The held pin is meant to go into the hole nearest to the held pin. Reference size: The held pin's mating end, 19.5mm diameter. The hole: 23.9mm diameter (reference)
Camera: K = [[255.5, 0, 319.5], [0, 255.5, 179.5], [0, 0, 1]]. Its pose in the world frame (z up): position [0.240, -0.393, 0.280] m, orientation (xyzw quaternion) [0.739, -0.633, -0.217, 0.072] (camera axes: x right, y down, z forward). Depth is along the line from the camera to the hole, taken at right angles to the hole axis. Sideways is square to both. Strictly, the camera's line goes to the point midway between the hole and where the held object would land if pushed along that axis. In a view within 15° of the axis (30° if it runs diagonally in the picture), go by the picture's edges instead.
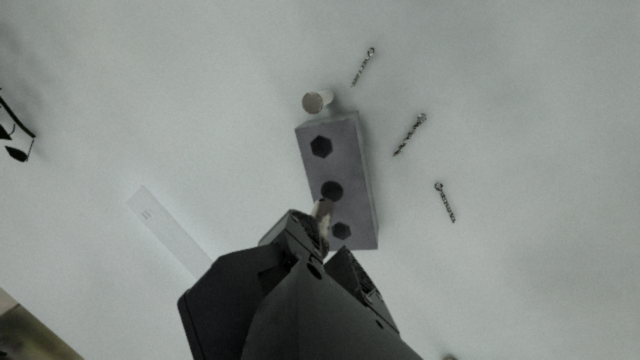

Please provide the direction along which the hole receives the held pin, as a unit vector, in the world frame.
[0.00, 0.00, -1.00]

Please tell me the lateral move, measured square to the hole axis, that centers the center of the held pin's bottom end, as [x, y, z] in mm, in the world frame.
[1.4, -0.6, 0.0]

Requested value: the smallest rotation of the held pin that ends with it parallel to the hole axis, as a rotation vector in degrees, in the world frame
[-3, -3, 0]

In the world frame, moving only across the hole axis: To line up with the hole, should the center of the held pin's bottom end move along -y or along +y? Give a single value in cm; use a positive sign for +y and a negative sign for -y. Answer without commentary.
-0.06

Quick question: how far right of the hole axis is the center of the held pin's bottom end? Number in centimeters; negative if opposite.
-0.02

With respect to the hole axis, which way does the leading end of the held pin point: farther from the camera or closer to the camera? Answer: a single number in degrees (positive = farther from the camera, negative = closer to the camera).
+3.9

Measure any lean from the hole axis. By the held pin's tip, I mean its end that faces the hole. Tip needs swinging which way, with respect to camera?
Toward the camera.
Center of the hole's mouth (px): (331, 191)
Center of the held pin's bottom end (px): (324, 207)
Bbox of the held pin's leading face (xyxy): [314, 197, 335, 216]
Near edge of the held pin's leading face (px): (328, 198)
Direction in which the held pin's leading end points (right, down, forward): [0.18, -0.34, 0.92]
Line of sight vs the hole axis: 27.6°
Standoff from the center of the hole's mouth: 3.13 cm
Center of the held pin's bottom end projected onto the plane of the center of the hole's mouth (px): (331, 192)
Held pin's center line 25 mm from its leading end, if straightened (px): (318, 221)
